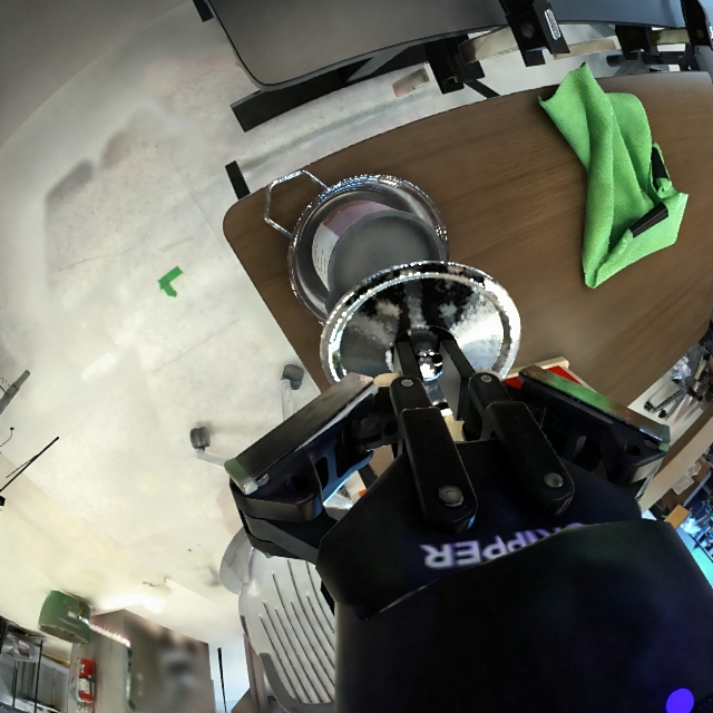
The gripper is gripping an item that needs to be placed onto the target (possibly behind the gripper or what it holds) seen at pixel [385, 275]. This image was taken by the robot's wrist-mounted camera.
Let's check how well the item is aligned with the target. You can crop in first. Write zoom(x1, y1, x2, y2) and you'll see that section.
zoom(230, 140, 600, 510)
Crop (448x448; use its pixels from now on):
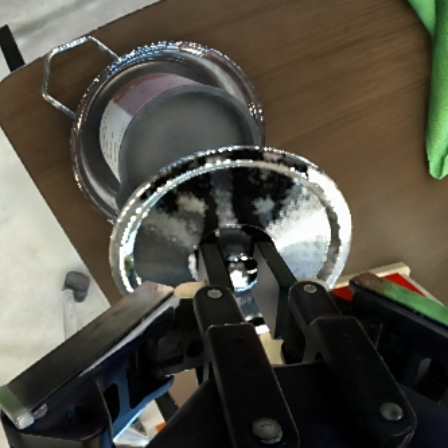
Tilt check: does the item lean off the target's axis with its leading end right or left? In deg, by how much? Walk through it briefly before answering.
Leading end at (233, 254)
10 mm back along its center line: (237, 271)
If it were straight, that would be at (243, 266)
The difference has a component of 5.6 px left
At about 2.37 px/mm, that's 5.6 / 2.37 = 2.4 mm
Its tail end leans asin(2.4 / 10) = 14° that way, so its leading end points right
Answer: Right, 14°
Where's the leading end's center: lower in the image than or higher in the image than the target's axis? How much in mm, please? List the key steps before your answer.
Leading end at (233, 254), target at (188, 164)
Gap along the axis ≈ 31.1 mm
Pushed straight on, it lands at (206, 222)
Its miss has a component of 60.5 px toward the bottom of the picture
Scale that way ≈ 2.11 px/mm
Offset = 60.5 / 2.11 = 28.7 mm
Answer: Lower, 28.7 mm
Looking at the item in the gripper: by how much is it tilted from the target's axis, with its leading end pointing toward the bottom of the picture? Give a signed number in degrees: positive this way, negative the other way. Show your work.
Leading end at (233, 254)
10 mm back along its center line: (237, 271)
If it were straight, that would be at (243, 266)
The difference has a component of 4.6 px toward the bottom of the picture
At about 2.27 px/mm, that's 4.6 / 2.27 = 2.0 mm
Its tail end leans asin(2.0 / 10) = 12° that way, so its leading end points toward the top of the picture
Answer: -12
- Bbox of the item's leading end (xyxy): [126, 159, 334, 324]
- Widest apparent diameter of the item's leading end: 209 px
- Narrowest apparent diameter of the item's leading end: 161 px
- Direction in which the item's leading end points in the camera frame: [-0.01, -0.66, 0.75]
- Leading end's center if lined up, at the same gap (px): (216, 188)
